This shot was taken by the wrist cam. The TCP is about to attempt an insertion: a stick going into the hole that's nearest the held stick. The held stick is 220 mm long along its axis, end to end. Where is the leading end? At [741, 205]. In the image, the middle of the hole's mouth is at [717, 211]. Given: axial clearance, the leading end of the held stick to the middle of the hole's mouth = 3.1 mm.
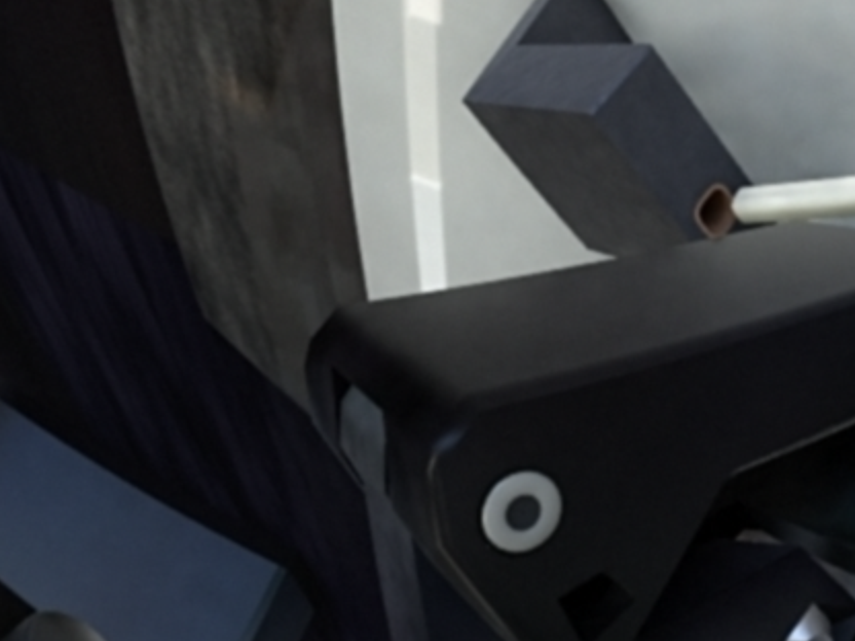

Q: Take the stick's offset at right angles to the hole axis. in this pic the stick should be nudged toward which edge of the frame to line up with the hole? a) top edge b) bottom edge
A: b
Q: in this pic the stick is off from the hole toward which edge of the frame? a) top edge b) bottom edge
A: a
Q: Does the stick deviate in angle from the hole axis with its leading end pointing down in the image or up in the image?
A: Down
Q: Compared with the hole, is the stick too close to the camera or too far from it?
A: Too far
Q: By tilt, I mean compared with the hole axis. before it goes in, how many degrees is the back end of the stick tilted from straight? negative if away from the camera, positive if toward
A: -6°
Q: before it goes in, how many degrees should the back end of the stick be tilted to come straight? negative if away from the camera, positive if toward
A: +6°
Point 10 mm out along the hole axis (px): [754, 218]
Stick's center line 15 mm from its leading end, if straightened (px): [800, 215]
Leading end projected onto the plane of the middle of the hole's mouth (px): [730, 203]
